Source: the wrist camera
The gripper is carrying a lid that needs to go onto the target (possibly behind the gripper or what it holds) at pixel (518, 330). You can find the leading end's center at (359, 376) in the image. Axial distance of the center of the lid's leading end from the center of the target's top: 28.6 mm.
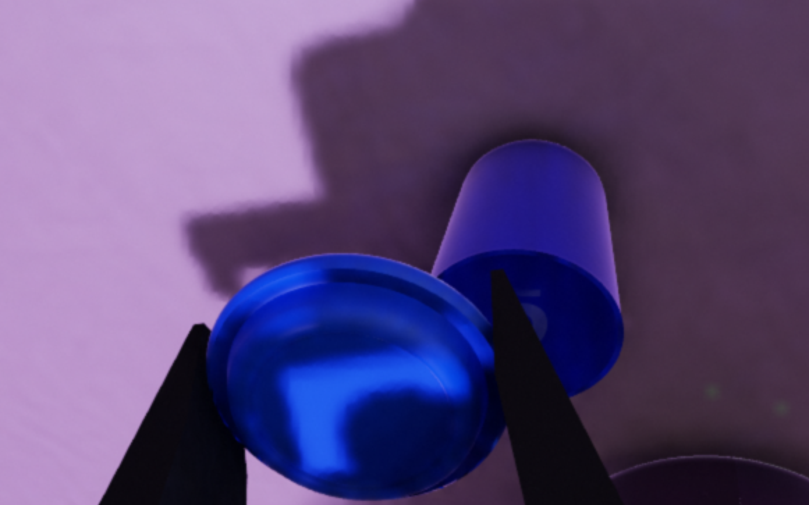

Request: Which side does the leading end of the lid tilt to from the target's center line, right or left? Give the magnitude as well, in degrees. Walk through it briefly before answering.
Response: Leading end at (359, 376)
10 mm back along its center line: (346, 430)
If it were straight, that would be at (343, 435)
The difference has a component of 1.8 px right
At about 8.49 px/mm, that's 1.8 / 8.49 = 0.2 mm
Its rear end leans asin(0.2 / 10) = 1° that way, so its leading end points left
Final answer: 1 deg left

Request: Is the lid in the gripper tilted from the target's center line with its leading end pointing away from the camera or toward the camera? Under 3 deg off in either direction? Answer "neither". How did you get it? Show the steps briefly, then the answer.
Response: If it were straight, the lid would be seen about 45° from end-on
It's seen about 40° from end-on
Its rear end leans 45 - 40 = 5° toward the camera, so its leading end points away from the camera
Final answer: away

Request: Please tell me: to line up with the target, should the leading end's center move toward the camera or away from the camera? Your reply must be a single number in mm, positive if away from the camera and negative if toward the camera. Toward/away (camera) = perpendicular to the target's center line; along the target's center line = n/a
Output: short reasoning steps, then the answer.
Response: Leading end at (359, 376), target at (518, 330)
Gap along the axis ≈ 28.6 mm
Pushed straight on, it lands at (394, 239)
Its miss has a component of 67.9 px toward the camera
Scale that way ≈ 5.24 px/mm
Offset = 67.9 / 5.24 = 13.0 mm
Final answer: 13.0

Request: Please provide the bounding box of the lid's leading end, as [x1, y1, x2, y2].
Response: [210, 248, 513, 487]

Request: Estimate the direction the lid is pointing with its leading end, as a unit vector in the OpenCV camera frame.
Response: [0.15, -0.55, 0.82]

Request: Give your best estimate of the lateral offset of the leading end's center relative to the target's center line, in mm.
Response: 24.0
